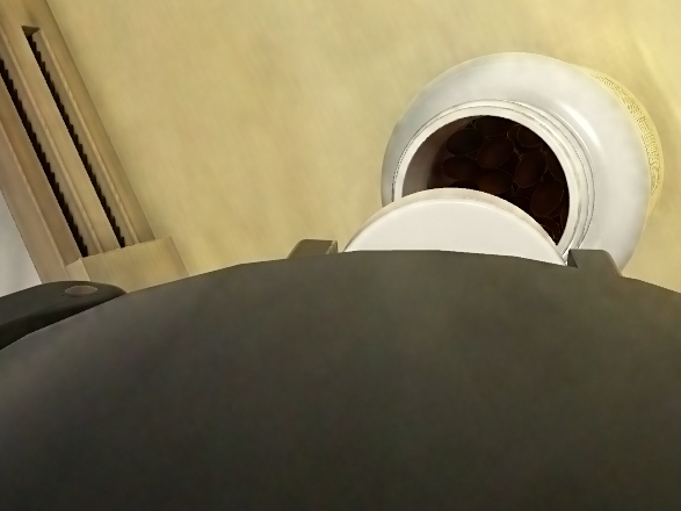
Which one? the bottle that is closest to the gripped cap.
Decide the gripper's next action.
Swing the gripped cap's tail end 13° left and 2° up in the image, pivoting on its leading end. Move the gripped cap 15.9 mm up in the image. Then slide it straight on.
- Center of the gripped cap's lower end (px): (451, 308)
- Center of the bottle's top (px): (483, 200)
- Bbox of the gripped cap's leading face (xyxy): [329, 187, 574, 426]
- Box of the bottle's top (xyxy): [392, 106, 578, 293]
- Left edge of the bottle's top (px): (392, 197)
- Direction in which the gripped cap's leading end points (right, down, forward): [0.10, -0.12, 0.99]
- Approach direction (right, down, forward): [0.31, -0.07, 0.95]
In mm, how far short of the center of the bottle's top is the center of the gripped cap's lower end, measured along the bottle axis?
Unclear when looking along the axis: roughly 9 to 29 mm. A look from the side would settle it.
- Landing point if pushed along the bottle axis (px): (479, 285)
